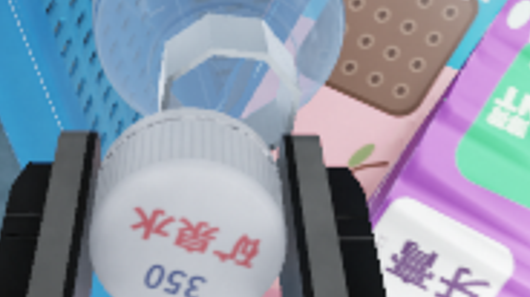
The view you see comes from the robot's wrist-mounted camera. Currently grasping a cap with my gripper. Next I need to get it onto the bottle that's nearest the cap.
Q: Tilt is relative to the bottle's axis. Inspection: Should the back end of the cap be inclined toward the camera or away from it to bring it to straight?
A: The back end should be inclined 4° away from the camera.
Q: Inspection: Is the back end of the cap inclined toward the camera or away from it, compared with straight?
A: The back end is inclined 4° toward the camera.
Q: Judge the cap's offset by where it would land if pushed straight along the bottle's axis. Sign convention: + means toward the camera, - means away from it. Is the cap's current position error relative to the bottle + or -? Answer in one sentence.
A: The error is -.
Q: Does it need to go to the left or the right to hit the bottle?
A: right
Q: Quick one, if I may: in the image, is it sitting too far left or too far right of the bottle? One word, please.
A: left
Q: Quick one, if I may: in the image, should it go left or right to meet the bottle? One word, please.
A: right
